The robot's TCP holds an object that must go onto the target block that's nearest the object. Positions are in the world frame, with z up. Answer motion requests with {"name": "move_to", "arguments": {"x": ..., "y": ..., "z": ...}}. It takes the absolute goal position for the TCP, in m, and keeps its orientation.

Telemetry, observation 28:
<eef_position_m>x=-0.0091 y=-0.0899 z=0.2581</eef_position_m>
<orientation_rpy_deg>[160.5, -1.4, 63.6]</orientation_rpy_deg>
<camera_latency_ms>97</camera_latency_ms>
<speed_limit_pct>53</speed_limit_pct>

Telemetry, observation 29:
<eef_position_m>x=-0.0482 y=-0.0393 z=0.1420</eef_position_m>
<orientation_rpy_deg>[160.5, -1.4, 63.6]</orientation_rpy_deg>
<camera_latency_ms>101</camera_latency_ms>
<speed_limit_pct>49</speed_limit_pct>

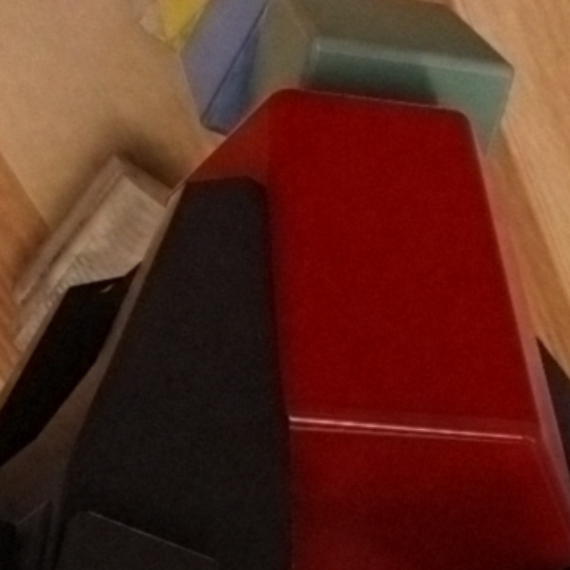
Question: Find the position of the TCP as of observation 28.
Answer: x=-0.0091 y=-0.0899 z=0.2581
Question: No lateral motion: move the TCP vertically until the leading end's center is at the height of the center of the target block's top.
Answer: {"name": "move_to", "arguments": {"x": -0.0482, "y": -0.0393, "z": 0.1317}}
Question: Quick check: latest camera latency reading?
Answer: 101 ms
